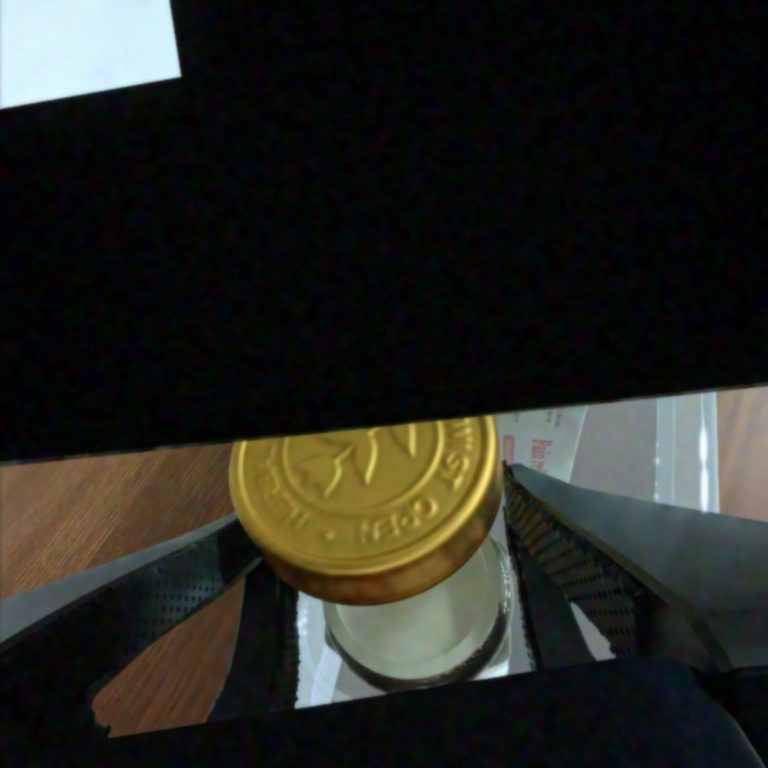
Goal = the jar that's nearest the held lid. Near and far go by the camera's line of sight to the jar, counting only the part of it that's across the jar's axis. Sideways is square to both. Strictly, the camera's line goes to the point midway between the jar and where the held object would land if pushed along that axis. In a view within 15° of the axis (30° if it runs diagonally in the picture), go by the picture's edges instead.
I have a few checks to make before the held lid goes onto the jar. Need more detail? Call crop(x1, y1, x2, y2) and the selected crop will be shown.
crop(140, 280, 600, 740)
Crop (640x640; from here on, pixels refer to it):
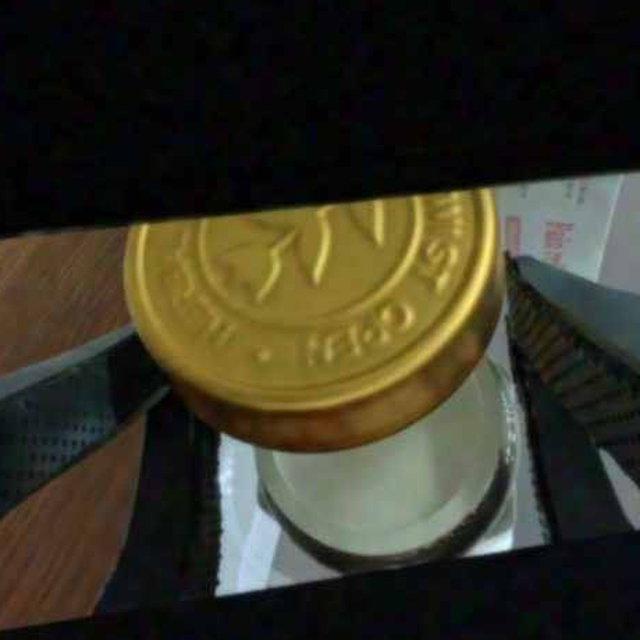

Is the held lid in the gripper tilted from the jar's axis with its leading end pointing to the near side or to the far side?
Near side

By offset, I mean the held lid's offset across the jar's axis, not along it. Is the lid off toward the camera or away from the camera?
away from the camera

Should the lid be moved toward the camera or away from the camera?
toward the camera

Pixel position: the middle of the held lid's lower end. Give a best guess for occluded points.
(322, 273)

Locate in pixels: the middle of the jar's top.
(373, 413)

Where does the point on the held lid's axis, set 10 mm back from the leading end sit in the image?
(305, 224)

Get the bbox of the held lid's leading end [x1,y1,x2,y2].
[149, 136, 505, 456]

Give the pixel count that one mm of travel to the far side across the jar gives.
7.2

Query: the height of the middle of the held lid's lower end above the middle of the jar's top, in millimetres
31.5

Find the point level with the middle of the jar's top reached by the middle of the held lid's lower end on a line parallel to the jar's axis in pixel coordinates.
(363, 359)

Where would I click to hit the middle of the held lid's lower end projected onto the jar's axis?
(334, 338)

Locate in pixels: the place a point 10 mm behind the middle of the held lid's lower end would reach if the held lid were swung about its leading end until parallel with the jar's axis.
(304, 233)

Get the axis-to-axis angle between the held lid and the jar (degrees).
7
